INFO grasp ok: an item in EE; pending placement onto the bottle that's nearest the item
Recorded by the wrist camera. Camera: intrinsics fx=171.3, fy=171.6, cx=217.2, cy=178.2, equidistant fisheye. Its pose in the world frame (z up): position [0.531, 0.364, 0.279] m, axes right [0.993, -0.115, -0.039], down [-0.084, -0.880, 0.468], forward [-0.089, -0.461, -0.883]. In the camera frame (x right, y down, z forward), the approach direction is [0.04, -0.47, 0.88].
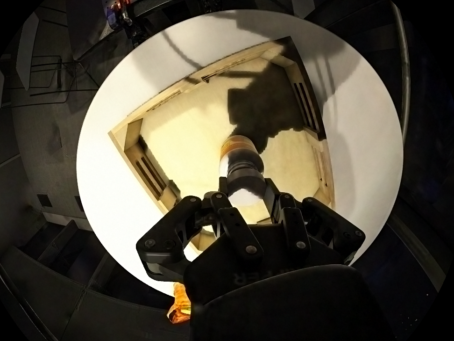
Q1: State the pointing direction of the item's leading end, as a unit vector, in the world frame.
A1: [-0.01, 0.20, -0.98]
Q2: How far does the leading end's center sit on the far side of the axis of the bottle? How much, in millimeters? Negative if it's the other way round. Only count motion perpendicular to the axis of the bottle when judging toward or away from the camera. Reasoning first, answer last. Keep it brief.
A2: Leading end at (244, 184), bottle at (243, 181)
Gap along the axis ≈ 17.3 mm
Pushed straight on, it lands at (243, 176)
Its miss has a component of 4.3 px nearer to the camera
Scale that way ≈ 0.81 px/mm
Offset = 4.3 / 0.81 = 5.3 mm
Answer: -5.3
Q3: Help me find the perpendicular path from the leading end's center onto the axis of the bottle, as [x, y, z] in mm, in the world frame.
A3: [0.3, -5.3, 0.0]
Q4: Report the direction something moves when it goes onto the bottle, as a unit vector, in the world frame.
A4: [0.00, 0.00, -1.00]
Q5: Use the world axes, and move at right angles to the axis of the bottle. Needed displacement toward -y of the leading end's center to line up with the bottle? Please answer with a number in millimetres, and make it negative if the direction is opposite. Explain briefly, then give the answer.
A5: Move to the right ≈ -0.4 mm, along [0.99, 0.13, 0.00]
Move further from the camera ≈ 5.3 mm, along [0.13, -0.99, 0.00]
y: -0.4 × 0.13 + 5.3 × -0.99 = -5.3 mm
Answer: +5.3
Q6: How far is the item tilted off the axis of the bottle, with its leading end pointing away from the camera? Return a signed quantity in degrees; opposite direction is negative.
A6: -11
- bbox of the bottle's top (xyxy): [227, 166, 259, 194]
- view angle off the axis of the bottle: 29 degrees
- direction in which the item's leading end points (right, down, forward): [0.00, -0.63, 0.78]
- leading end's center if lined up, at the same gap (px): (245, 189)
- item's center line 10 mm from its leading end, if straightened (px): (245, 190)
